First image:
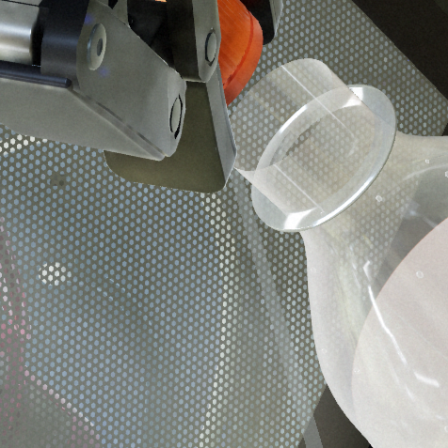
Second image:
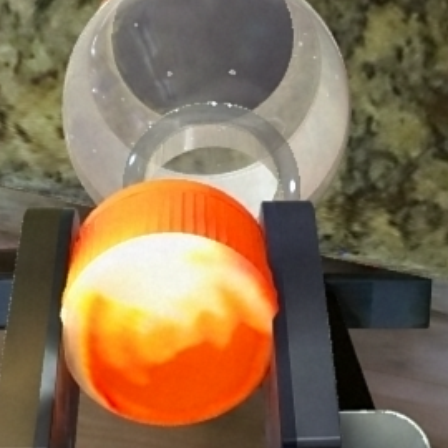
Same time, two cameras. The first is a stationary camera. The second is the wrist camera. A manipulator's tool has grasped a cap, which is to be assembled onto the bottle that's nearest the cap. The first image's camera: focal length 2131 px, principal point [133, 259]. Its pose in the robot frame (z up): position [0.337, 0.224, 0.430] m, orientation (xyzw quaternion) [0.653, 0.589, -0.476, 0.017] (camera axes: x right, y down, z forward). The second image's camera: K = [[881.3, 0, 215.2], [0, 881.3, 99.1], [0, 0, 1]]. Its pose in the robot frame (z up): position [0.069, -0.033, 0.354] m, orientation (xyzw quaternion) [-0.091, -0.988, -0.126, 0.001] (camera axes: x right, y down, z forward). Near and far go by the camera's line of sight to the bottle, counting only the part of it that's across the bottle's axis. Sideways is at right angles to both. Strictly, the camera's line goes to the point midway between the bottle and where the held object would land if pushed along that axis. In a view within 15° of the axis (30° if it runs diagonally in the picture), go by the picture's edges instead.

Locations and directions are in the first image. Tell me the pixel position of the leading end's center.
[193, 74]

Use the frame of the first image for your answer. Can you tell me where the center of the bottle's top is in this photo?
[319, 154]

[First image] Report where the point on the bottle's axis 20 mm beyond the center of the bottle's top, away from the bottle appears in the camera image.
[254, 92]

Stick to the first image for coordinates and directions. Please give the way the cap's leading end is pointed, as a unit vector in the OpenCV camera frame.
[0.59, 0.57, 0.58]

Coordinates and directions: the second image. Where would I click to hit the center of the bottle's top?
[211, 190]

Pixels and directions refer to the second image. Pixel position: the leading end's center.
[170, 271]

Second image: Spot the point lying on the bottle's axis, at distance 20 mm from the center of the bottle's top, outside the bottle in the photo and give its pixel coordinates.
[214, 233]

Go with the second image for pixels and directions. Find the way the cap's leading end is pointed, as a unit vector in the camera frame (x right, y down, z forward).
[-0.05, -0.31, 0.95]

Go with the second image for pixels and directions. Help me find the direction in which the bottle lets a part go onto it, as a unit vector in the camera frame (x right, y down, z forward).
[-0.02, -0.25, 0.97]

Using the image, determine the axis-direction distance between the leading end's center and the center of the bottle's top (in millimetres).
34.6

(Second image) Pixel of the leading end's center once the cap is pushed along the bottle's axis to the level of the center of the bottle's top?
[175, 189]

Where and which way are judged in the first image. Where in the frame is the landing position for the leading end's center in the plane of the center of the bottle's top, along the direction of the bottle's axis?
[310, 183]

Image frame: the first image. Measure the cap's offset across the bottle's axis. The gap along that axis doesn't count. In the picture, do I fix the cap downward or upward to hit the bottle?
Fix it upward in the picture.

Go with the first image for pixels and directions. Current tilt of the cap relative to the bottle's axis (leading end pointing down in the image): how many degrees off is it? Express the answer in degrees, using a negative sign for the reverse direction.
3

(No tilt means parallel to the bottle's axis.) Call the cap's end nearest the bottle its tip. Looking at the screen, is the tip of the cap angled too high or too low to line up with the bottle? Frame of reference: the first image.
Too low

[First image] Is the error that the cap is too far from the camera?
No

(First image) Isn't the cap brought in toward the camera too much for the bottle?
Yes

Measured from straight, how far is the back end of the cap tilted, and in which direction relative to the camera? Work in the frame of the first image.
2°, toward the camera

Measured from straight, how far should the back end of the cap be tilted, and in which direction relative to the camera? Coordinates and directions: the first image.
2°, away from the camera

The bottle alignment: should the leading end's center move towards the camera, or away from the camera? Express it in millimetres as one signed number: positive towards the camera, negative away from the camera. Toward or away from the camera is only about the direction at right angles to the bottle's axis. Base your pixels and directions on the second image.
-0.2

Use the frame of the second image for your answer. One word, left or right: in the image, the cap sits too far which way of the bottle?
left
